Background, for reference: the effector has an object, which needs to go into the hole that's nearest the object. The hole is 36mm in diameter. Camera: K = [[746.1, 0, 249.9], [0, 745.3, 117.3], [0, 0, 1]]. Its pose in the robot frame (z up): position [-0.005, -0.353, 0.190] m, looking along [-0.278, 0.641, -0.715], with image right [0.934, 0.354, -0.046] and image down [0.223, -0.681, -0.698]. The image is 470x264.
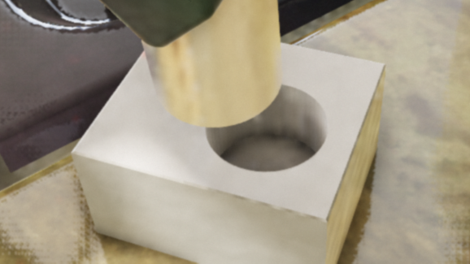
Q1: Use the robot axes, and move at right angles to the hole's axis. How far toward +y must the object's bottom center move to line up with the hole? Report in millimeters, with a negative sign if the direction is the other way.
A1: 20
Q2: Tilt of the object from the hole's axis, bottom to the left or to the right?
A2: Right
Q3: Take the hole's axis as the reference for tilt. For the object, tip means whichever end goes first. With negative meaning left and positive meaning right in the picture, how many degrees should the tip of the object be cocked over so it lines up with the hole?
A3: -2°
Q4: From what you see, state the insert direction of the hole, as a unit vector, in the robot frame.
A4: [0.00, 0.00, -1.00]
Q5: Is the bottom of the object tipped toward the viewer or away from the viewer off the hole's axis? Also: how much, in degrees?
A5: 5° away
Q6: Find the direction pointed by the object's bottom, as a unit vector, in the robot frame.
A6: [-0.01, 0.09, -1.00]
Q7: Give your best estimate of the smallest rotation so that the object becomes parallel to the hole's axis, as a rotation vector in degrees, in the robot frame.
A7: [-5, -1, 0]
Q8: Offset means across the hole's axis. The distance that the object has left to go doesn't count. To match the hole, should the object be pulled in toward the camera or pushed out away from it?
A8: Pushed out
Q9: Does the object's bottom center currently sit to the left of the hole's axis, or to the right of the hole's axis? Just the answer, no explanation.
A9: Left
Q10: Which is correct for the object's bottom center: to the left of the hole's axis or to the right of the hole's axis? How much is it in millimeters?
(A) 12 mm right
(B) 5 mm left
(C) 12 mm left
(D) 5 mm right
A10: C
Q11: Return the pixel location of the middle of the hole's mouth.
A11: (266, 125)
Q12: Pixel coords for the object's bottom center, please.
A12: (218, 79)
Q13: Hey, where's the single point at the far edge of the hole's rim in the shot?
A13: (262, 83)
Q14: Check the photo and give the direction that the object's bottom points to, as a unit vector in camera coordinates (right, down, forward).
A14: [0.07, 0.63, 0.77]
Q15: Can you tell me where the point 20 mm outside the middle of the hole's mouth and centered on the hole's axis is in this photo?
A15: (264, 74)
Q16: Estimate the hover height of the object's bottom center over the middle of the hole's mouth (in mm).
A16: 35
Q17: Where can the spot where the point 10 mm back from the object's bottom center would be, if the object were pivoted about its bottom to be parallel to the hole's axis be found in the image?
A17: (215, 47)
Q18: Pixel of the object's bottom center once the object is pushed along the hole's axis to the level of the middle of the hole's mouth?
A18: (228, 170)
